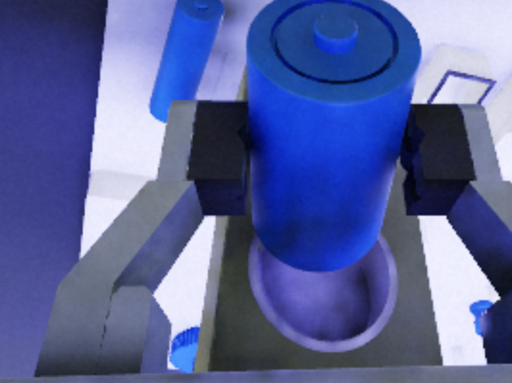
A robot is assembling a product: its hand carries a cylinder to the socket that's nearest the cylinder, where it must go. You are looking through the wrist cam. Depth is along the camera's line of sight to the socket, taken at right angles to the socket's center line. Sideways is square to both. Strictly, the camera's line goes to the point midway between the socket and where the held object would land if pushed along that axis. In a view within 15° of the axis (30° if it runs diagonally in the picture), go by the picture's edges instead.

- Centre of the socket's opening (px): [325, 265]
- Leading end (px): [317, 209]
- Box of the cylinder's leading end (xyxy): [252, 155, 382, 275]
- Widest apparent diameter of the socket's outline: 145 px
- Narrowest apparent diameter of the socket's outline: 126 px
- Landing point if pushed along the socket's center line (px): [306, 232]
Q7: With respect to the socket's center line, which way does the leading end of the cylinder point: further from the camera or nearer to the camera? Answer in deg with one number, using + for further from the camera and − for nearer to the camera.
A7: 6
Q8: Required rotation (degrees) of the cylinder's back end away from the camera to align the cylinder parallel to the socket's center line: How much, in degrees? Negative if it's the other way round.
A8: 6
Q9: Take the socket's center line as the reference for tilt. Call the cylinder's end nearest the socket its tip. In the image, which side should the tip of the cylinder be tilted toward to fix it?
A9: Left
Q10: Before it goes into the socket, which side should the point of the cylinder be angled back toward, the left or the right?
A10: It should be angled back toward the left.
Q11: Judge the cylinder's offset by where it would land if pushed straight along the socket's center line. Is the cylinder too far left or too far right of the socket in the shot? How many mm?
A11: Left, 8.4 mm
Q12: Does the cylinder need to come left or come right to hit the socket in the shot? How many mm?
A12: Right, 8.4 mm
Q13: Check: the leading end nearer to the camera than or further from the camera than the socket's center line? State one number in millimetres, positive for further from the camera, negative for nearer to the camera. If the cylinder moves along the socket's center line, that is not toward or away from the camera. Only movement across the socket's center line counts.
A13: 5.0
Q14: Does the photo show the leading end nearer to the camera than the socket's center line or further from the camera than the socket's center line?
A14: Further
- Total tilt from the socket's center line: 13 degrees
